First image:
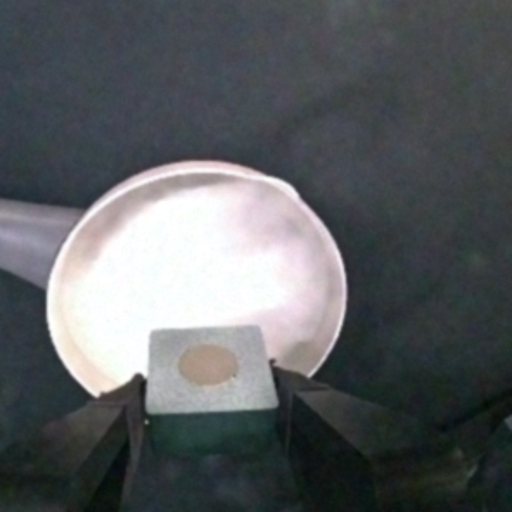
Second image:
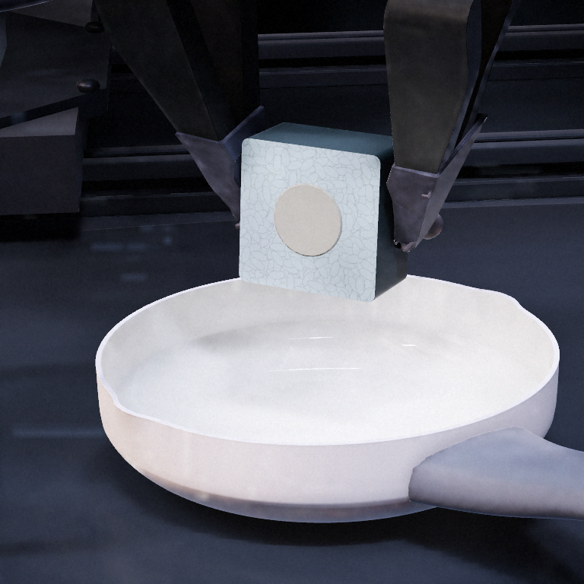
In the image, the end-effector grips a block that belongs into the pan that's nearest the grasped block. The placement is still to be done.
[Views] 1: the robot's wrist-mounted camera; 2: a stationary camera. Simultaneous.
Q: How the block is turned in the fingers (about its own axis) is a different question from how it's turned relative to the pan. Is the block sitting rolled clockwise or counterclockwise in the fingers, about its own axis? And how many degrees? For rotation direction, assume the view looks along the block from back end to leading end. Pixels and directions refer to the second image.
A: 1° clockwise
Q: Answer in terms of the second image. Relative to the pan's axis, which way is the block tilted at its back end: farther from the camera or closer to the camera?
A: Farther
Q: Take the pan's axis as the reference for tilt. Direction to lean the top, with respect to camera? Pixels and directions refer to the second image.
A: Toward the camera.
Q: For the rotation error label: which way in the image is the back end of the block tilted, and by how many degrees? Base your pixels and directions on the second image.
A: Right, 3°
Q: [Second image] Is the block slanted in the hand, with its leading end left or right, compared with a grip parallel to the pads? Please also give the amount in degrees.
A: 0°
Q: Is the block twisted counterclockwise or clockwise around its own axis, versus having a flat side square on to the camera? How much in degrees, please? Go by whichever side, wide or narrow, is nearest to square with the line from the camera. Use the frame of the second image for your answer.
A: 24° clockwise
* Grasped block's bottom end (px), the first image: [205, 350]
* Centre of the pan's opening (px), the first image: [202, 321]
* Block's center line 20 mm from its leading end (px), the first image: [209, 392]
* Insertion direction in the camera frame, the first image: [-0.04, -0.58, 0.81]
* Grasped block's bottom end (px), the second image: [323, 281]
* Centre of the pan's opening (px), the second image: [323, 348]
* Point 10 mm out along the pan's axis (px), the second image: [323, 312]
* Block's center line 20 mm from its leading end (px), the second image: [325, 204]
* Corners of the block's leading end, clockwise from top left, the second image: [239, 280], [275, 260], [406, 281], [374, 303]
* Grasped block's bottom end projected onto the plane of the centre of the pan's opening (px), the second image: [323, 349]
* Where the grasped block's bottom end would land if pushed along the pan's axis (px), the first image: [201, 320]
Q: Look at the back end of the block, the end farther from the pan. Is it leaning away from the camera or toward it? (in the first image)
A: Away
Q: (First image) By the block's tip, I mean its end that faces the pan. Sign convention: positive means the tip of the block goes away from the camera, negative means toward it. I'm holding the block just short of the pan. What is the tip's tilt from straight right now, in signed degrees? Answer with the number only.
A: -4
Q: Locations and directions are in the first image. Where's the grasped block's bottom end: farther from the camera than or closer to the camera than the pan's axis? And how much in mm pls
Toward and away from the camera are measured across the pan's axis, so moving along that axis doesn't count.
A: 0.2 mm closer
